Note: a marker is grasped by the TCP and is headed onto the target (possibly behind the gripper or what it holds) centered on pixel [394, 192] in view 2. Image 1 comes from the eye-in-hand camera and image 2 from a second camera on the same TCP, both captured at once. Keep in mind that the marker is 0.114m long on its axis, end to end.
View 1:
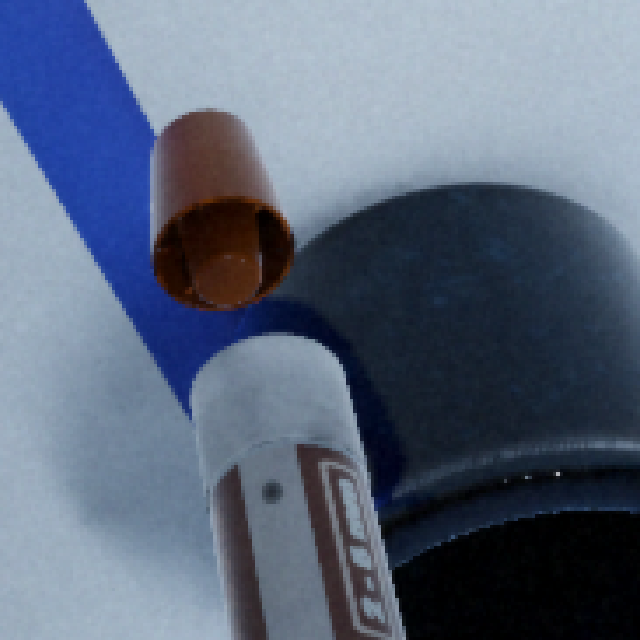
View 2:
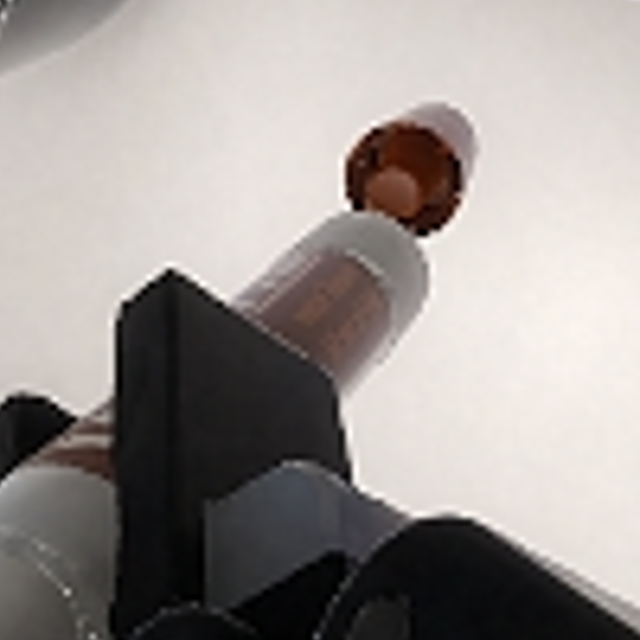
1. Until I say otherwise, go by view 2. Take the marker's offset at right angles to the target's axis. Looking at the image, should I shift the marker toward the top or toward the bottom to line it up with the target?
Shift it toward the top of the image.
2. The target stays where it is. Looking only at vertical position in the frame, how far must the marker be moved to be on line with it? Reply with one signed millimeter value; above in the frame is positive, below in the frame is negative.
+4.0 mm
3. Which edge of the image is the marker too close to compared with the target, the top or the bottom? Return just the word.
bottom
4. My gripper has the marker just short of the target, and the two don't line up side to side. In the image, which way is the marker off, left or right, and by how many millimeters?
Right, 2.1 mm
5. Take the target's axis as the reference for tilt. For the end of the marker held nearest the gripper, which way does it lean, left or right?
left
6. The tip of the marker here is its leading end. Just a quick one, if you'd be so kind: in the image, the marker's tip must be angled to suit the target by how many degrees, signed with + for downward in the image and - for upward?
-2°
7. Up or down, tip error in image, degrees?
Down 2°
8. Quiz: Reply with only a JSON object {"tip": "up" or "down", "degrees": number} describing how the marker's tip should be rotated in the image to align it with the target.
{"tip": "up", "degrees": 2}
